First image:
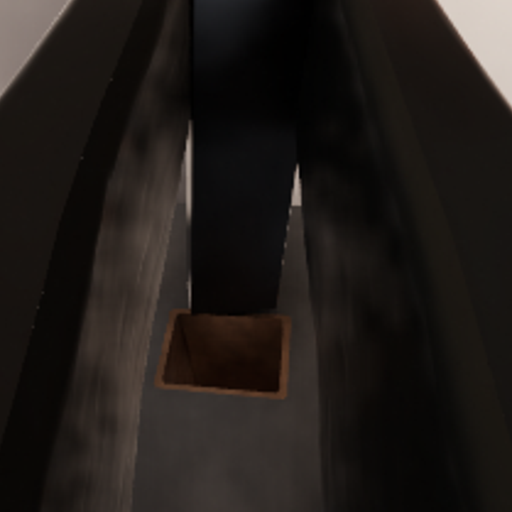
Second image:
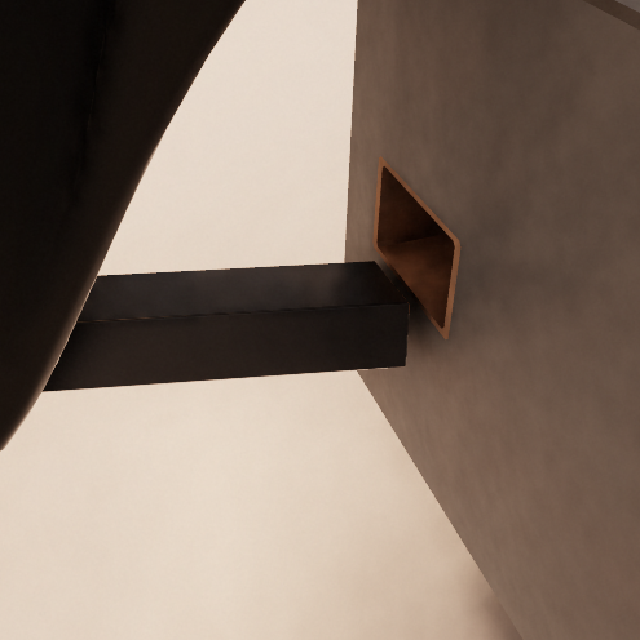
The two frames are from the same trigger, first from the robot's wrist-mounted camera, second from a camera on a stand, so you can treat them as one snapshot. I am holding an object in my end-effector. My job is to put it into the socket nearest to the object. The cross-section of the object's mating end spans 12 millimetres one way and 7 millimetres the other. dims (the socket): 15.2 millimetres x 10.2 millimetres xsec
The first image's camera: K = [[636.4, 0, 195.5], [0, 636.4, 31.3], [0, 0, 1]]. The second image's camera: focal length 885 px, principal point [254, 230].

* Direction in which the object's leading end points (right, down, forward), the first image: [-0.01, 0.81, 0.58]
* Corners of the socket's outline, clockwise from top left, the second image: [382, 163], [455, 243], [443, 331], [376, 245]
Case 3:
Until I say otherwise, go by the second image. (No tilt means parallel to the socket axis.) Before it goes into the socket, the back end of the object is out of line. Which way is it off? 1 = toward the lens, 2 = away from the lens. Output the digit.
2
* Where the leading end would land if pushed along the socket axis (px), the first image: [232, 297]
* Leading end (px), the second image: [390, 311]
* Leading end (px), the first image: [230, 289]
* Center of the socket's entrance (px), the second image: [411, 244]
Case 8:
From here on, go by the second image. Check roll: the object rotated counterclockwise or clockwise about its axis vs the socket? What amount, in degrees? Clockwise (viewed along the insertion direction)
Counterclockwise, 15°
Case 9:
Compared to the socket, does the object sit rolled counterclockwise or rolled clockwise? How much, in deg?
Counterclockwise, 15°
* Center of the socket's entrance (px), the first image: [224, 350]
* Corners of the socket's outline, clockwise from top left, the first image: [176, 312], [283, 319], [279, 393], [161, 383]
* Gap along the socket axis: 1.7 mm
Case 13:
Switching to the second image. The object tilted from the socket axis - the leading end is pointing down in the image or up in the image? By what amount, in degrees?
Down, 9°
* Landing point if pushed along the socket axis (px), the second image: [405, 308]
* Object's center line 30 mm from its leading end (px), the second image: [95, 329]
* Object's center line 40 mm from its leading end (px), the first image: [245, 70]
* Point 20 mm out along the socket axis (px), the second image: [216, 284]
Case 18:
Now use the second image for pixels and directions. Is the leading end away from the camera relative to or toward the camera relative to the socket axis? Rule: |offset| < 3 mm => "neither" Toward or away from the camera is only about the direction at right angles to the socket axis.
Away
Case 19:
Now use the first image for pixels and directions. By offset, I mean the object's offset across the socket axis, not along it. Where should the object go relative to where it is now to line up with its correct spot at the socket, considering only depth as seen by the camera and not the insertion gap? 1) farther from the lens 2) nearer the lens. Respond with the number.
2
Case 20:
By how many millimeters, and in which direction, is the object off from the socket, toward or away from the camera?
7.6 mm away from the camera
